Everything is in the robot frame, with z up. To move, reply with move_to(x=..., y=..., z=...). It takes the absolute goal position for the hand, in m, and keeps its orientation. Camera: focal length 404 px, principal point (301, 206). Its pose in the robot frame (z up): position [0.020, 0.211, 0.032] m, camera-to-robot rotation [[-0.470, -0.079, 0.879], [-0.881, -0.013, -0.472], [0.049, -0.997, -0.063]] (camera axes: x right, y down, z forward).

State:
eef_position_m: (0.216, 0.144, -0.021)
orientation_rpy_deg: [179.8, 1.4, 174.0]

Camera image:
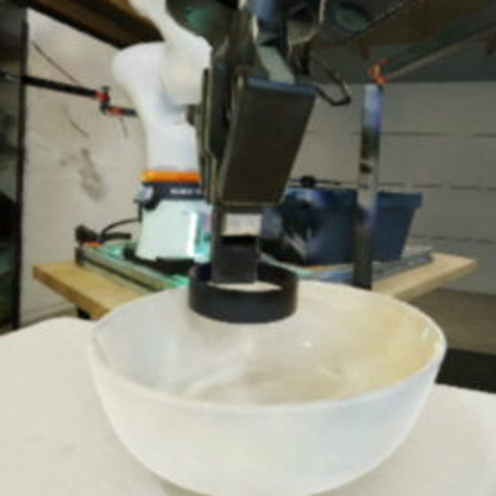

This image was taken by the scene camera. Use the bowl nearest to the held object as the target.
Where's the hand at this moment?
(0.216, 0.144, -0.021)
